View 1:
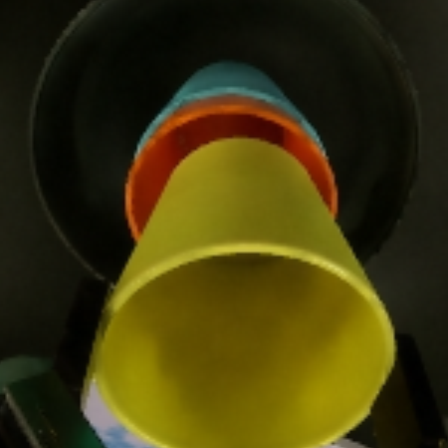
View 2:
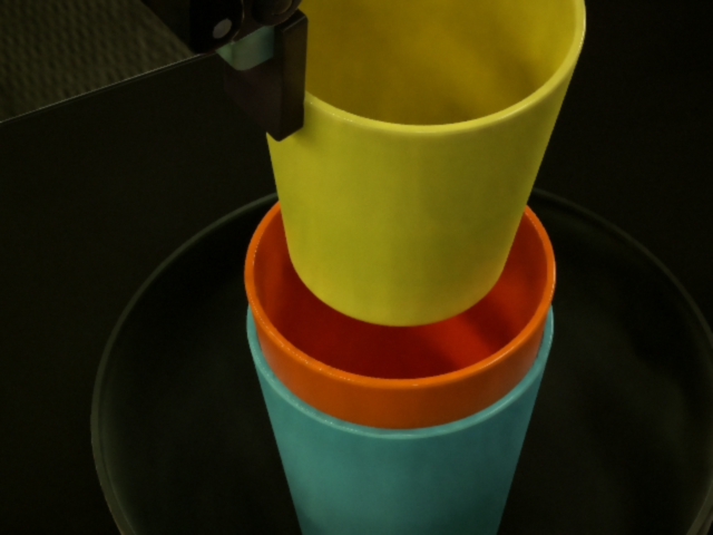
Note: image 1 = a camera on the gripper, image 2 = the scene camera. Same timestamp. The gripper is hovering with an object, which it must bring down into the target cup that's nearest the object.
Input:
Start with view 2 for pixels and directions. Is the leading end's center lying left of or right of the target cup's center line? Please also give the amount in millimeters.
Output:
Left, 0.8 mm
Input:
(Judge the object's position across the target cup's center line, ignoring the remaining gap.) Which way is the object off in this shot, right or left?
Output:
It's off to the left.
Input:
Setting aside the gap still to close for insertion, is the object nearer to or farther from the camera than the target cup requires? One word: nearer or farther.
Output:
farther
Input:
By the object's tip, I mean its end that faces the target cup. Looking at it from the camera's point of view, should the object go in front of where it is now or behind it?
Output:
front
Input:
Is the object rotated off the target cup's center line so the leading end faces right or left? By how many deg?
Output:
Left, 2.7°
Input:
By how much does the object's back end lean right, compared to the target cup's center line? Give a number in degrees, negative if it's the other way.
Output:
+2.7
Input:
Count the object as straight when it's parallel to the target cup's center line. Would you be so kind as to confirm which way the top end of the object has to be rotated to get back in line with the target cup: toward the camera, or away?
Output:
Away
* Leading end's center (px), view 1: (240, 206)
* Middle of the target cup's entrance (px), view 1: (232, 209)
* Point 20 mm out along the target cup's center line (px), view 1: (233, 236)
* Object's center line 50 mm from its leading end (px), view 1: (243, 291)
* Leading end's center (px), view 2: (397, 244)
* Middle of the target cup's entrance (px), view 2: (400, 267)
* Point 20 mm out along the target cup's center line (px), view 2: (400, 212)
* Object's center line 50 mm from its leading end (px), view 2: (407, 107)
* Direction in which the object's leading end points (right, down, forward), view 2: [-0.04, 0.64, 0.76]
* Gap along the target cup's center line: 3.7 mm
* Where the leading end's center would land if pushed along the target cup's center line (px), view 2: (397, 254)
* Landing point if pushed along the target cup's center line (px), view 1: (240, 201)
